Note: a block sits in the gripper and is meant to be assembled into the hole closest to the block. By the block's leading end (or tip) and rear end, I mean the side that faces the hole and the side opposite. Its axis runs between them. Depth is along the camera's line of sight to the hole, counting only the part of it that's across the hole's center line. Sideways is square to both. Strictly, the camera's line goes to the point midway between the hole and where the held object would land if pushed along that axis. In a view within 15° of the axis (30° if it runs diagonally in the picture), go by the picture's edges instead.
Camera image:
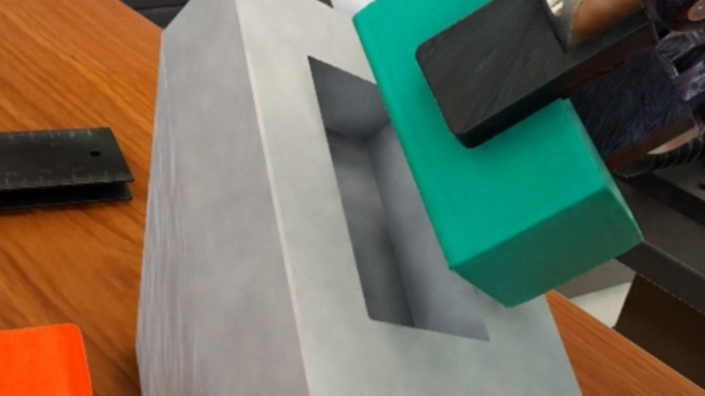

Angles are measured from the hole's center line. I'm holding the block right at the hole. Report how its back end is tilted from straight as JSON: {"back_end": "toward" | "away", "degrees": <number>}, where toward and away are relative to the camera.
{"back_end": "away", "degrees": 16}
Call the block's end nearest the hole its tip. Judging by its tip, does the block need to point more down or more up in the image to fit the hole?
down
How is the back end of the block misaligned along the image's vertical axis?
Tilted down
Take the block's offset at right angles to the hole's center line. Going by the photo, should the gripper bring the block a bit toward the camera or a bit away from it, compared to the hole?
A bit away from the camera, 2.9 mm.
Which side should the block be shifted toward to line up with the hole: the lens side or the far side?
the far side
